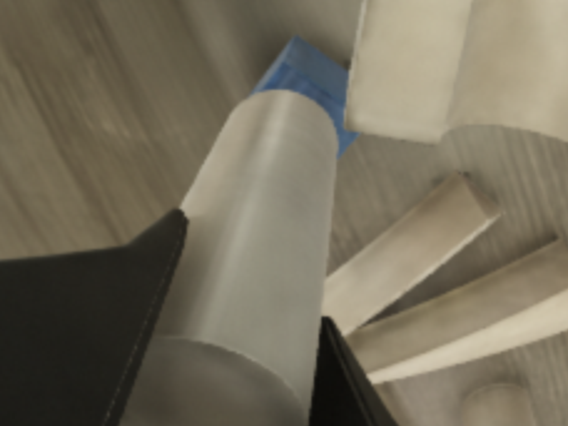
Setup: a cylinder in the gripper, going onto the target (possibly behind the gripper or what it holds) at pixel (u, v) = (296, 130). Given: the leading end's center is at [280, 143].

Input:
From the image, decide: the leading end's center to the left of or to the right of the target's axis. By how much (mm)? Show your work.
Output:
Leading end at [280, 143], target at [296, 130]
Gap along the axis ≈ 13.9 mm
Pushed straight on, it lands at [287, 122]
Its miss has a component of 11.1 px to the left
Scale that way ≈ 3.65 px/mm
Offset = 11.1 / 3.65 = 3.0 mm
=> 3.0 mm left

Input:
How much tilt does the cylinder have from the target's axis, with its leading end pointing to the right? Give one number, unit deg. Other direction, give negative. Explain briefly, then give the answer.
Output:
Leading end at [280, 143]
50 mm back along its center line: [245, 255]
If it were straight, that would be at [242, 253]
The difference has a component of 4.1 px to the right
At about 5.57 px/mm, that's 4.1 / 5.57 = 0.7 mm
Its tail end leans asin(0.7 / 50) = 1° that way, so its leading end points to the left
=> -1

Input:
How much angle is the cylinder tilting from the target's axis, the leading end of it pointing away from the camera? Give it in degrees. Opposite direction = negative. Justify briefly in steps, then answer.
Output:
If it were straight, the cylinder would be seen about 25° from end-on
It's seen about 26° from end-on
Its tail end leans 26 - 25 = 1° further from the camera, so its leading end points nearer to the camera
=> -1

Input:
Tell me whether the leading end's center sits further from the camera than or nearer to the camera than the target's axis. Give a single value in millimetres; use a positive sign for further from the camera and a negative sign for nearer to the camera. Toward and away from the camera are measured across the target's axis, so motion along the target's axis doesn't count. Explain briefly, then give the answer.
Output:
Leading end at [280, 143], target at [296, 130]
Gap along the axis ≈ 13.9 mm
Pushed straight on, it lands at [287, 122]
Its miss has a component of 5.1 px nearer to the camera
Scale that way ≈ 3.32 px/mm
Offset = 5.1 / 3.32 = 1.5 mm
=> -1.5

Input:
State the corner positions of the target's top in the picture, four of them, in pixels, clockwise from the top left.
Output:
[283, 59], [371, 122], [307, 195], [224, 137]

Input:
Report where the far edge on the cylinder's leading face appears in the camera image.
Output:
[265, 190]

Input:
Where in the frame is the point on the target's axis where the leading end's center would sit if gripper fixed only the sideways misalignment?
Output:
[290, 151]

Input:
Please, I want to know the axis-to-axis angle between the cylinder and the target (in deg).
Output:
1
